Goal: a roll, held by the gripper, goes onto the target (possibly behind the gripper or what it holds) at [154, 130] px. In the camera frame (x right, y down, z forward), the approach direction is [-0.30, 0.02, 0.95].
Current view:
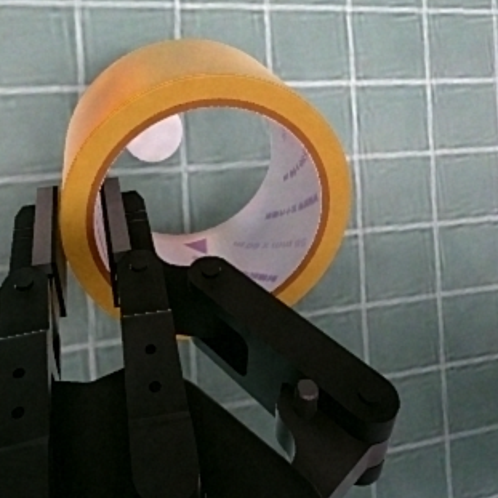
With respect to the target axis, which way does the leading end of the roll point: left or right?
Right

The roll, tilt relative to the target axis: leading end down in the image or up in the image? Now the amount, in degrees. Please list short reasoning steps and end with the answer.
Leading end at [184, 153]
50 mm back along its center line: [208, 211]
If it were straight, that would be at [230, 159]
The difference has a component of 52.1 px down in the image
At about 3.1 px/mm, that's 52.1 / 3.1 = 16.8 mm
Its tail end leans asin(16.8 / 50) = 20° that way, so its leading end points up in the image
Answer: 20 degrees up

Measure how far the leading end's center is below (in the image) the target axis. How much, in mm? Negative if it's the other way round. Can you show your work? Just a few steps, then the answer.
Leading end at [184, 153], target at [154, 130]
Gap along the axis ≈ 33.0 mm
Pushed straight on, it lands at [162, 151]
Its miss has a component of 20.4 px down in the image
Scale that way ≈ 2.19 px/mm
Offset = 20.4 / 2.19 = 9.3 mm
Answer: 9.3
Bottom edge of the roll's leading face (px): [177, 256]
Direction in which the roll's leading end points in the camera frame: [-0.16, -0.31, 0.94]
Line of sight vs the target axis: 14 degrees
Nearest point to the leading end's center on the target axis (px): [174, 130]
